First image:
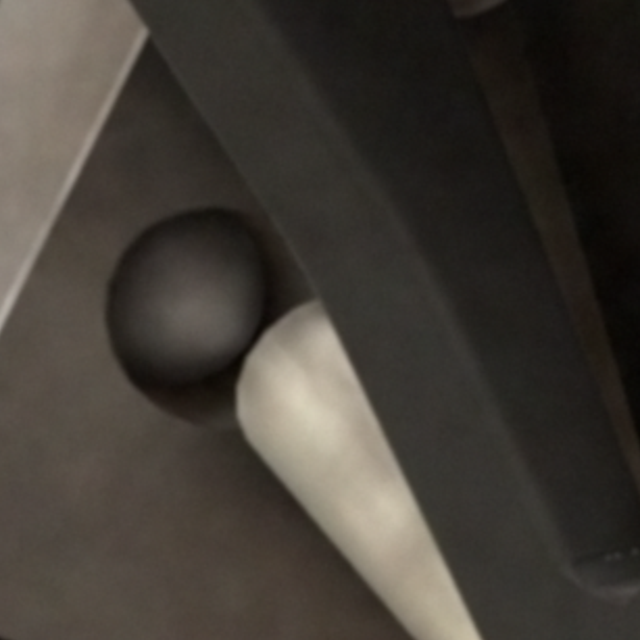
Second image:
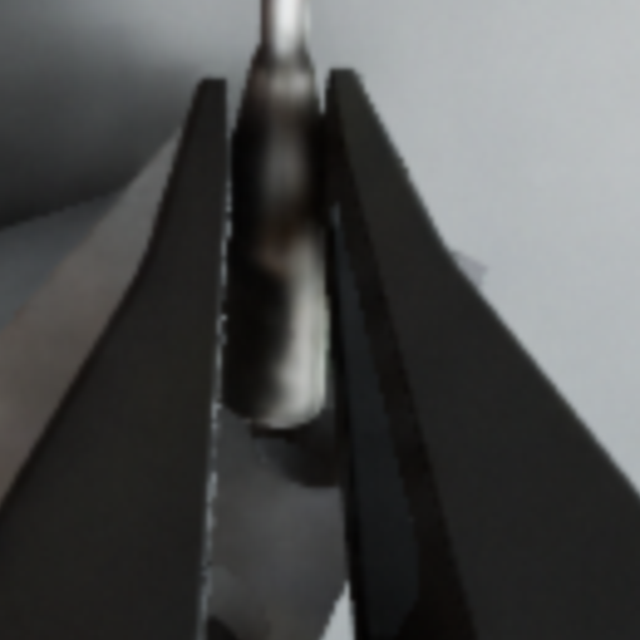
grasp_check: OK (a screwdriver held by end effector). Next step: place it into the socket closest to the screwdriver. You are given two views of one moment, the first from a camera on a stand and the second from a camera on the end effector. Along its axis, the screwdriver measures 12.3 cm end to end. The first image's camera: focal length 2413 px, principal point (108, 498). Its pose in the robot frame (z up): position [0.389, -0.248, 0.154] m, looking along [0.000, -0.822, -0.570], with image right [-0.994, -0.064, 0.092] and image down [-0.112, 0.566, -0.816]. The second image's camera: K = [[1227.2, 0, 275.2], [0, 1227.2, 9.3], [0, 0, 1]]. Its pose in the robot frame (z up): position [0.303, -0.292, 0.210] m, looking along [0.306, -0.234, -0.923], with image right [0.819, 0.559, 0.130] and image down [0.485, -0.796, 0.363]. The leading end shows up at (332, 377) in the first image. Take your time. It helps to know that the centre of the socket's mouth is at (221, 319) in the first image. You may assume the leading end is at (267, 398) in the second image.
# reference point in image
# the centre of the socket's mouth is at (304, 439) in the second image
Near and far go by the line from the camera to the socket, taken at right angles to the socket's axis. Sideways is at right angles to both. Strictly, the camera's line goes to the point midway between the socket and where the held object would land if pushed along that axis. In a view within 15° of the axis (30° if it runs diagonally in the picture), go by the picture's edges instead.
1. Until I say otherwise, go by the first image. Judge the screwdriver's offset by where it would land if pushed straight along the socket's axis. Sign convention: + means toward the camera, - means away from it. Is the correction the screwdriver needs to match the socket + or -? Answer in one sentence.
The correction is +.
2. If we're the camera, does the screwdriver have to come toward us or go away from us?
toward us
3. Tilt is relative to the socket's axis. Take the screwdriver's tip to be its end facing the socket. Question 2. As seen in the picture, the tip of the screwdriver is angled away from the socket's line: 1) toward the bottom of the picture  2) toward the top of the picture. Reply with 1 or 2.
2
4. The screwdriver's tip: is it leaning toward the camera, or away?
toward
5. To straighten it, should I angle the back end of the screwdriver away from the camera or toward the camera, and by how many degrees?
Toward the camera, 19.7 degrees
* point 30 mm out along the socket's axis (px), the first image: (449, 455)
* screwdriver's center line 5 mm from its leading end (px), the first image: (375, 425)
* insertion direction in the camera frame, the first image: [-0.33, -0.29, 0.90]
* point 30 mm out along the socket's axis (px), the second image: (367, 298)
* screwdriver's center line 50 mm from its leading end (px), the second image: (285, 40)
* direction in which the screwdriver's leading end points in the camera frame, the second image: [-0.05, 0.96, 0.29]
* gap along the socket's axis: 4 mm
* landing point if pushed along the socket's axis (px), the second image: (260, 414)
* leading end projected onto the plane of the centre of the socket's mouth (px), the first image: (307, 362)
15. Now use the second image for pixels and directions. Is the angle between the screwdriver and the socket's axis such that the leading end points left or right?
right
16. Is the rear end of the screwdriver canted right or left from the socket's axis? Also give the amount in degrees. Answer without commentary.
left, 16.7 degrees
